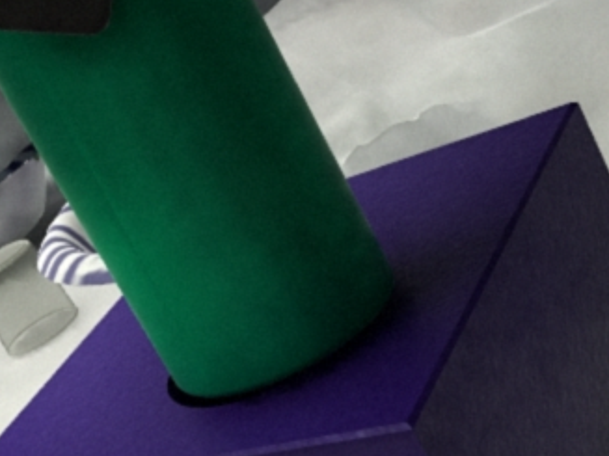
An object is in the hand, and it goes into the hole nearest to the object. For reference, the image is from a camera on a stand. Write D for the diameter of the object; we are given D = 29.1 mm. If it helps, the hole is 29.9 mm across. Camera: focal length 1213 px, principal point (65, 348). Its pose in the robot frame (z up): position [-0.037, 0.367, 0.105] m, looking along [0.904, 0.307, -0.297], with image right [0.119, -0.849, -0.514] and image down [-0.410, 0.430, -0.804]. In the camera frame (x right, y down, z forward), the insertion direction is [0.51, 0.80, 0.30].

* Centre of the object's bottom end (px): (283, 328)
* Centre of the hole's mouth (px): (272, 334)
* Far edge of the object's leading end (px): (262, 294)
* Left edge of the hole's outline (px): (167, 392)
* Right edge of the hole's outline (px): (381, 273)
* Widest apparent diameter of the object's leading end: 244 px
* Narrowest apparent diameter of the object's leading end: 88 px
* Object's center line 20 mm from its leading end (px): (204, 187)
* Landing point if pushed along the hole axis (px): (287, 336)
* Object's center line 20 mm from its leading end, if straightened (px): (203, 189)
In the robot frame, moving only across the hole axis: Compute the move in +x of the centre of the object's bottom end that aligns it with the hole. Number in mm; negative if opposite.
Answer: 2.8
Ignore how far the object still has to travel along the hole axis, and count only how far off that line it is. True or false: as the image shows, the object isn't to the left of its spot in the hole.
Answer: True
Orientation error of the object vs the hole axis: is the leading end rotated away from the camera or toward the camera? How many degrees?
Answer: 1 deg toward
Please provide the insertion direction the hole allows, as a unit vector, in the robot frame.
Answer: [0.00, 0.00, -1.00]
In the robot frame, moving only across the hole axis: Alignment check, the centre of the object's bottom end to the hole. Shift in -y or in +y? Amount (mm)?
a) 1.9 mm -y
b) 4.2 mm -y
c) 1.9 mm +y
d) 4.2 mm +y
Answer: c
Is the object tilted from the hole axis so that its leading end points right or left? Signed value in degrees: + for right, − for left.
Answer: -1
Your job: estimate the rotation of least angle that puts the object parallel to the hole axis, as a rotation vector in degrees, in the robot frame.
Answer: [-1, -1, 0]
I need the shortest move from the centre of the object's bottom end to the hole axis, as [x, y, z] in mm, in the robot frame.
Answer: [2.8, 1.9, 0.0]
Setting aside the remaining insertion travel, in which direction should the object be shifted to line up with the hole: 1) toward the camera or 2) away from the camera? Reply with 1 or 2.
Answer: 2
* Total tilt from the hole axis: 1 deg
